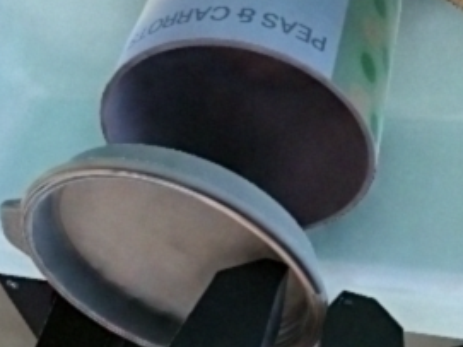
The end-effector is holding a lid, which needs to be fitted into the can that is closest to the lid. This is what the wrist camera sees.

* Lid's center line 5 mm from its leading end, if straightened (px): (172, 264)
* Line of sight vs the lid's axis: 57°

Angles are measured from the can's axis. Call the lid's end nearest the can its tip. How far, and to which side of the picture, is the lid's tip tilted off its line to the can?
4° to the right
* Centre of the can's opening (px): (231, 148)
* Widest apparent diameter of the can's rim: 267 px
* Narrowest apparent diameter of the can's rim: 172 px
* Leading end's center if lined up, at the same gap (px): (201, 245)
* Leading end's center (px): (179, 244)
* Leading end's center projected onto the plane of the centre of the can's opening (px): (210, 149)

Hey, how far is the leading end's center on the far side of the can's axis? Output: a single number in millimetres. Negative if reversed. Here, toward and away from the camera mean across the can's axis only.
+2.4

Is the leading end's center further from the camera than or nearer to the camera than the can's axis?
Further
